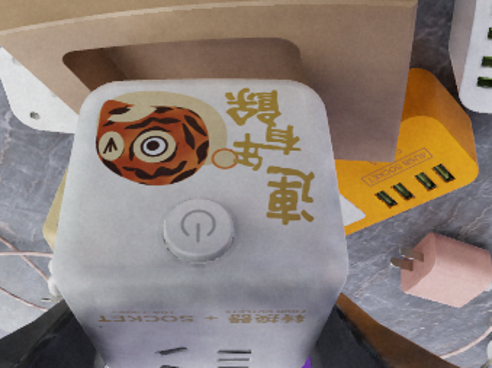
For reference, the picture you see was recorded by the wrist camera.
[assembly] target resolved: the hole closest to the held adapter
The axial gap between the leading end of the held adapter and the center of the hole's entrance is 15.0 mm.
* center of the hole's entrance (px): (201, 100)
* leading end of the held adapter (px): (204, 148)
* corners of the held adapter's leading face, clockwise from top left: (100, 78), (304, 76), (282, 203), (130, 204)
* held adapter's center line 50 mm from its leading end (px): (202, 318)
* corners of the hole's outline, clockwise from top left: (53, 53), (297, 36), (318, 144), (141, 143)
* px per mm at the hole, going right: 3.5
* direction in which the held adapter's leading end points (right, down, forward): [-0.01, -0.89, 0.45]
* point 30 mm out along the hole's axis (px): (187, 199)
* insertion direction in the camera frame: [0.11, -0.98, 0.15]
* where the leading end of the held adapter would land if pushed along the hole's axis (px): (210, 100)
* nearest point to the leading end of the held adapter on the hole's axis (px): (194, 148)
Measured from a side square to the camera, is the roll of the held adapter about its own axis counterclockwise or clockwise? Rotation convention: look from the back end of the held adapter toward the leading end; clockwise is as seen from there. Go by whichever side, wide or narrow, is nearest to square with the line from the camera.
counterclockwise
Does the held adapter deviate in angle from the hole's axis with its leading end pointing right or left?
left
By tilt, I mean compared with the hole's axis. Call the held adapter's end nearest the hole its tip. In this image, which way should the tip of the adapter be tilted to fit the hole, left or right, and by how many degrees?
Right, 5 degrees
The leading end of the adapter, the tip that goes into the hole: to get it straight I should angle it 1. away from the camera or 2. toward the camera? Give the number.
2
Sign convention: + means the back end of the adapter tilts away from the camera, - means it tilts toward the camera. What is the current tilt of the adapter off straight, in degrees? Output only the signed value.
-19
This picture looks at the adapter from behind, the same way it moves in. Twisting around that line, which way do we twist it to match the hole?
Counterclockwise.
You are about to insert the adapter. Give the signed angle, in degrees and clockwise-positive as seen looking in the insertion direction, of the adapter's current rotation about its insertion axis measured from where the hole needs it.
+13°
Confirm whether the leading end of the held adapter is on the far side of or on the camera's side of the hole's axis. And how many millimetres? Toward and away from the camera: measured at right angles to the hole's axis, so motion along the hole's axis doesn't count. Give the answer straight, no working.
camera's side, 1.3 mm
